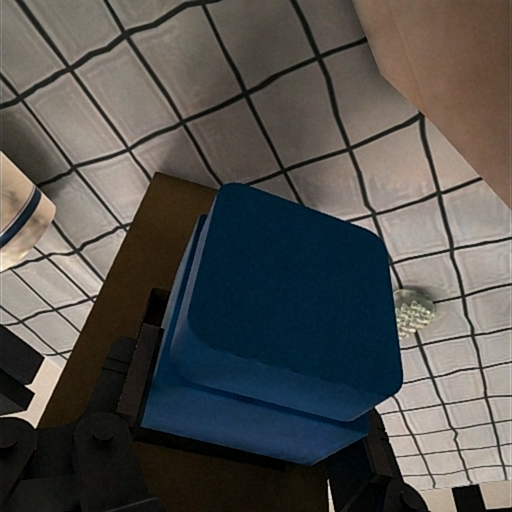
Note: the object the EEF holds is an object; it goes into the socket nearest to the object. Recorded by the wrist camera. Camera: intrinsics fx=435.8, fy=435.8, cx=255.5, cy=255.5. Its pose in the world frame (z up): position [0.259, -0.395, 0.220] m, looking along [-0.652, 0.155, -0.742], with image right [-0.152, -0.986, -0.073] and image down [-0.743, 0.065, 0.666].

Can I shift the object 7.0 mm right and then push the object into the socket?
Not yet. That move goes the wrong way. Swing the object's tail end 6 degrees left and 5 degrees to the far side, pivoting on its leading end. Move the object 7.0 mm left. Then push it straight in.
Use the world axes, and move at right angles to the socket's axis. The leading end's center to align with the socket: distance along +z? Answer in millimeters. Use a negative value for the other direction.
-2.5
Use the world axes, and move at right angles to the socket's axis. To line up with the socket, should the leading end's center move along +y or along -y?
+y
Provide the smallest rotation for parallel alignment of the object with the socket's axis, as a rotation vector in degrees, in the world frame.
[3, 6, 5]
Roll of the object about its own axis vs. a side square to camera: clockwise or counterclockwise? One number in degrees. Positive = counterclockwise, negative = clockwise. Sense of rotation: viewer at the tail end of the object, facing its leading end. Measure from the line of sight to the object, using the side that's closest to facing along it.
27
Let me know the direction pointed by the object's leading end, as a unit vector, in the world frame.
[-0.86, 0.50, -0.12]
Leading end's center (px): [239, 360]
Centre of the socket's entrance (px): [215, 369]
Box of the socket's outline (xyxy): [101, 286, 295, 473]
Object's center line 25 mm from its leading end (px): [263, 329]
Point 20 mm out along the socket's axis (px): [227, 340]
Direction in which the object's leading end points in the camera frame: [-0.35, 0.59, 0.72]
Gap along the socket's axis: 13.0 mm
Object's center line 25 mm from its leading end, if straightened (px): [258, 320]
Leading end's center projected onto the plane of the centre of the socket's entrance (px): [230, 378]
